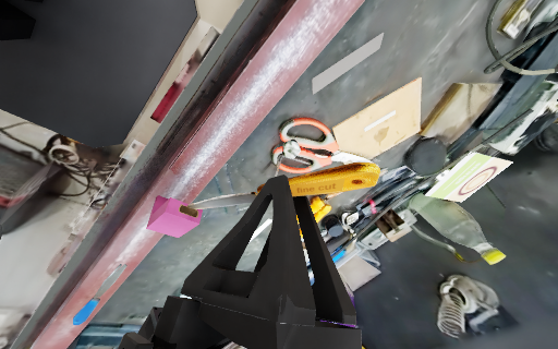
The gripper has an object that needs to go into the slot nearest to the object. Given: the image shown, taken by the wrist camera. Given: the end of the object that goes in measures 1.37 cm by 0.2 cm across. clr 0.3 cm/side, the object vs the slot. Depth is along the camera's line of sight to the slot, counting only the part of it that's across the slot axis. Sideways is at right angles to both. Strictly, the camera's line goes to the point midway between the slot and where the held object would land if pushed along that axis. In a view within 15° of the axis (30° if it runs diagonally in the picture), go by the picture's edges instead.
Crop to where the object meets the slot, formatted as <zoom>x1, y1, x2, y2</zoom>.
<zoom>100, 140, 210, 250</zoom>
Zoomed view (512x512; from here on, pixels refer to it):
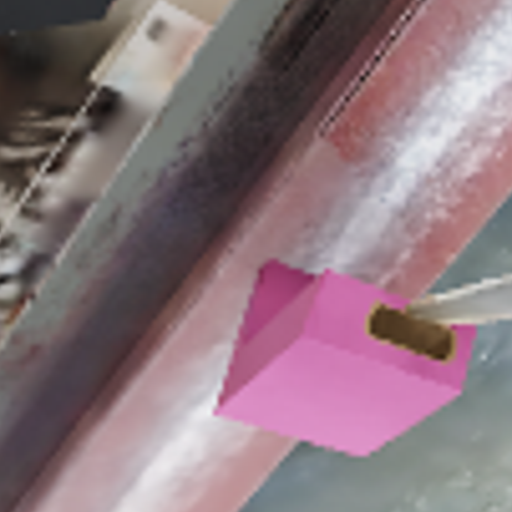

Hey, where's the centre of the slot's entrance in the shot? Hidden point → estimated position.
(412, 333)

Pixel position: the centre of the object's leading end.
(414, 314)

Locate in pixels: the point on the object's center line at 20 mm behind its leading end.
(460, 307)

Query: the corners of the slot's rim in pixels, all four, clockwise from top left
(376, 303), (455, 333), (447, 363), (366, 334)

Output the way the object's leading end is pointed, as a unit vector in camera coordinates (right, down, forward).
[-0.77, 0.18, 0.61]

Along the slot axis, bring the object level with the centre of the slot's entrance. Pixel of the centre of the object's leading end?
(409, 319)

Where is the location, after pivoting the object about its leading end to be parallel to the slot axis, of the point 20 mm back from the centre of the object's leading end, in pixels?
(458, 279)

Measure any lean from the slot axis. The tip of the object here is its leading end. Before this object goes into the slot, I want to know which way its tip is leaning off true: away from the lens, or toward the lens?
Away from the lens

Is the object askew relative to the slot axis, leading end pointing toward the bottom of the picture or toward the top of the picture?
up

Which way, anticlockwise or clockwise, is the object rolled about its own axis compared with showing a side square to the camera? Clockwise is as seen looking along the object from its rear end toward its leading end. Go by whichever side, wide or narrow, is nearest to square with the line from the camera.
clockwise
